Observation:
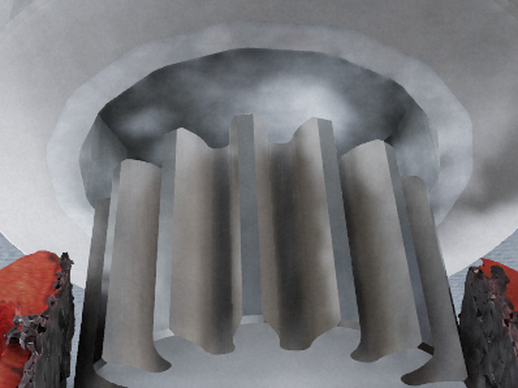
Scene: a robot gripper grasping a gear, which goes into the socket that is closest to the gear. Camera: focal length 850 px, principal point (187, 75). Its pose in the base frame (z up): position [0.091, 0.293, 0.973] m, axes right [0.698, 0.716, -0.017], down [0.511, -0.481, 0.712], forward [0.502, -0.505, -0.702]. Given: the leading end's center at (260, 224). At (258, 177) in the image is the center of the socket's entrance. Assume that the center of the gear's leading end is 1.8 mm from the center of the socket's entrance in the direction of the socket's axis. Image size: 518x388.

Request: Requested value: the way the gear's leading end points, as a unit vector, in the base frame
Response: [0.02, -0.01, -1.00]

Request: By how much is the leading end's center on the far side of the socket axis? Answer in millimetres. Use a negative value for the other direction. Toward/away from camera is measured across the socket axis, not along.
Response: 7.5

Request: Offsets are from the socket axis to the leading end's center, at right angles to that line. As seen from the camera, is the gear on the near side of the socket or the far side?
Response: far

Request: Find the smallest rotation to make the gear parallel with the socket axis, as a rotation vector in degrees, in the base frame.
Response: [1, 1, 0]

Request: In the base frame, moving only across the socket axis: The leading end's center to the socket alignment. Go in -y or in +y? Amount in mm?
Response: 4.7 mm +y

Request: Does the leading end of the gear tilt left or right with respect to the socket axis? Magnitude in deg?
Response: 0°

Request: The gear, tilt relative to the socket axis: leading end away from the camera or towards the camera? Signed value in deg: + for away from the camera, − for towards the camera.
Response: 1
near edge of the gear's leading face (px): (254, 110)
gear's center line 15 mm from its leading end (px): (266, 331)
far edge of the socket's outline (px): (263, 273)
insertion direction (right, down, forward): [0.02, -0.71, 0.70]
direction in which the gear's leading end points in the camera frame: [0.02, -0.70, 0.72]
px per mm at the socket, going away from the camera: 5.0
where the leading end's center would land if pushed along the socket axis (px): (260, 212)
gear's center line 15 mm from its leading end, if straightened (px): (266, 332)
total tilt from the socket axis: 1°
